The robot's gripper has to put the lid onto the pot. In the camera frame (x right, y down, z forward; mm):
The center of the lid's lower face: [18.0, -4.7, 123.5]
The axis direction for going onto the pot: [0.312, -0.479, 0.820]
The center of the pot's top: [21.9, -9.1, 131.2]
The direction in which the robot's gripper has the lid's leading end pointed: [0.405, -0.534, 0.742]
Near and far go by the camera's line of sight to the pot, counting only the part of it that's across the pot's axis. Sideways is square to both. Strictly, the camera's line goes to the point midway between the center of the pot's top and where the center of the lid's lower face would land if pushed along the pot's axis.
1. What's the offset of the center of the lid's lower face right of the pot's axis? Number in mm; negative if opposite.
-1.0
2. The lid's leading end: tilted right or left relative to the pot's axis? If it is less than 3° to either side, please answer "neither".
right
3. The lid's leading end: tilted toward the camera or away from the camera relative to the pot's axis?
toward
